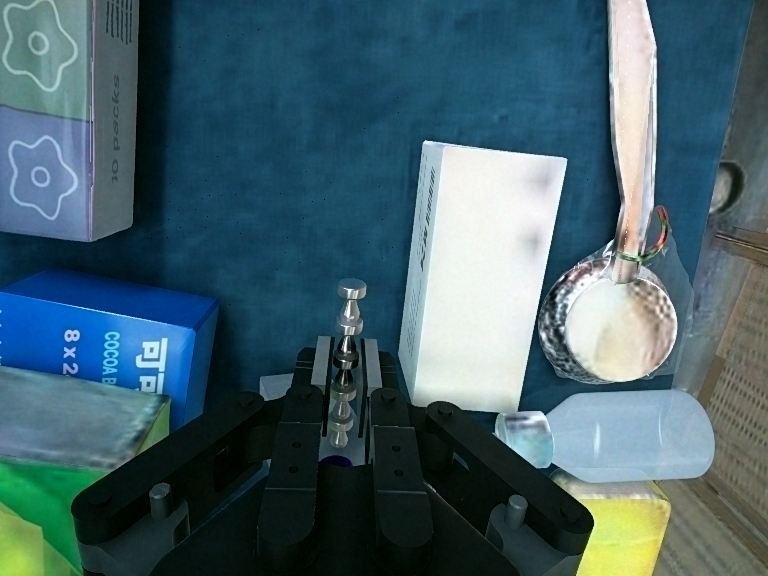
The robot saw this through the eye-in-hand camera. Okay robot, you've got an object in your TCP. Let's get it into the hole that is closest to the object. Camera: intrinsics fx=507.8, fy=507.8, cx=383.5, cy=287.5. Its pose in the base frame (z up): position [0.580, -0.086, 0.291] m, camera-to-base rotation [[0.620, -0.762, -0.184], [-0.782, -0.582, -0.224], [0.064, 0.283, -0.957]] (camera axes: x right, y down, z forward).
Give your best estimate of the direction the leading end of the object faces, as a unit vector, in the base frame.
[-0.83, -0.54, -0.14]

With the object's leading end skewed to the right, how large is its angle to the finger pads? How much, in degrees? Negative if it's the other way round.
0

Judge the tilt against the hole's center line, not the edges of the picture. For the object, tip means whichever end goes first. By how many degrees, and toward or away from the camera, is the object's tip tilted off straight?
8 degrees, away from the camera.

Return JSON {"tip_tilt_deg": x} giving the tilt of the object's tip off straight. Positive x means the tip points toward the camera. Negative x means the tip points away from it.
{"tip_tilt_deg": -8}

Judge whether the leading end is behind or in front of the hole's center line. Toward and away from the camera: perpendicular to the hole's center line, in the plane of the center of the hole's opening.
Behind

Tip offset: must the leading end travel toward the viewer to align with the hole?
Yes

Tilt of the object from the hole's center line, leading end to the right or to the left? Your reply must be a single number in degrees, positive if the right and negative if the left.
-1

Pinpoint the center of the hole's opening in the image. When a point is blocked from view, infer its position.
[335, 465]

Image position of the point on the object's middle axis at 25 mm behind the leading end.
[342, 398]

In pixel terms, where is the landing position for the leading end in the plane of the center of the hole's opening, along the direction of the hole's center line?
[337, 460]

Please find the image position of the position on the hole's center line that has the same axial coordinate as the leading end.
[336, 449]

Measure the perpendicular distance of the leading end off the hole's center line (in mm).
3.7
